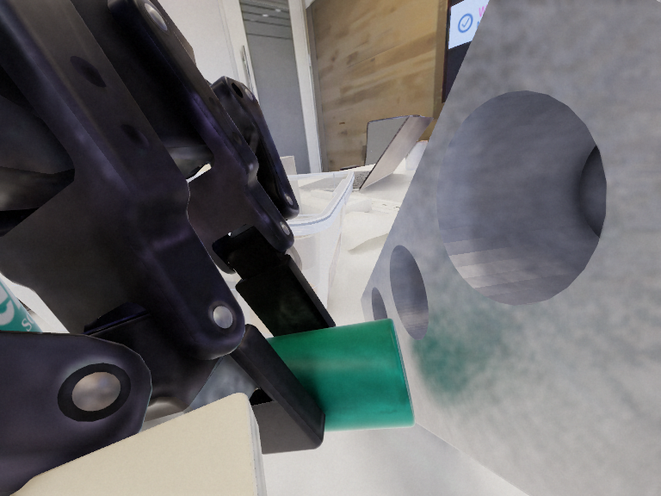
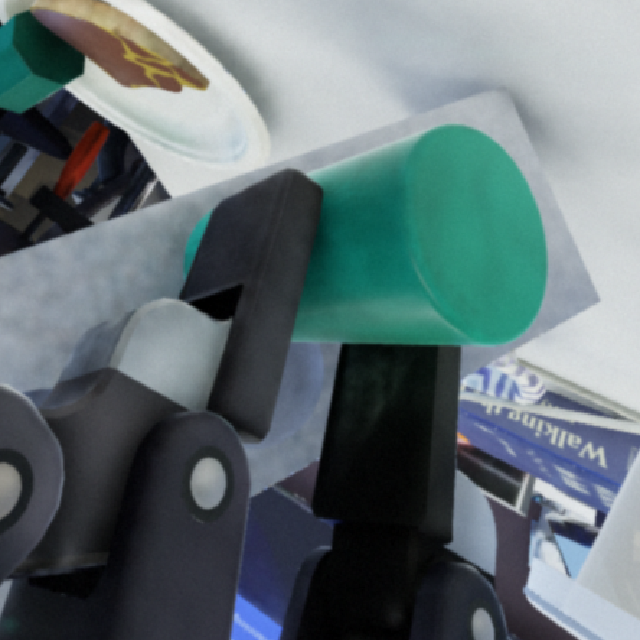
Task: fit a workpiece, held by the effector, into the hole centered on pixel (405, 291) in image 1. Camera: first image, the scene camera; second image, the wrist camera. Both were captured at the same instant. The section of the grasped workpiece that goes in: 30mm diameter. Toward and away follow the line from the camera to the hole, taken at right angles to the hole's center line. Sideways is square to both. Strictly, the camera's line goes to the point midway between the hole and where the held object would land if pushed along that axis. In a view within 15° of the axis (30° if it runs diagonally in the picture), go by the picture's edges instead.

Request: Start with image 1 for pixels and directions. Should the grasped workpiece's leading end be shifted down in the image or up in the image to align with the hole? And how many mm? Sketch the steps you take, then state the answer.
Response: Leading end at (403, 366), hole at (405, 291)
Gap along the axis ≈ 6.5 mm
Pushed straight in, it lands at (423, 363)
Its miss has a component of 74.5 px down in the image
Scale that way ≈ 3.3 px/mm
Offset = 74.5 / 3.3 = 22.6 mm
Answer: up, 22.6 mm

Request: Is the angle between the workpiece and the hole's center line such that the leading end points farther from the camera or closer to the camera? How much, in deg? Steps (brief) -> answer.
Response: If it were straight, the workpiece would be seen about 75° from end-on
It's seen about 92° from end-on
Its tail end leans 92 - 75 = 17° farther from the camera, so its leading end points closer to the camera
Answer: closer, 17 deg
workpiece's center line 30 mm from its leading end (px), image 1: (312, 377)
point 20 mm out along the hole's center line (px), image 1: (347, 299)
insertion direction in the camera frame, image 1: [0.99, -0.14, 0.07]
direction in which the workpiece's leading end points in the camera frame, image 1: [0.95, -0.22, -0.21]
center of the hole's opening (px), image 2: (257, 371)
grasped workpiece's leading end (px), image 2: (242, 269)
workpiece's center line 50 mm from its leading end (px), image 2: (423, 239)
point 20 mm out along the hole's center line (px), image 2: (288, 386)
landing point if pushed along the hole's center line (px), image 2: (234, 270)
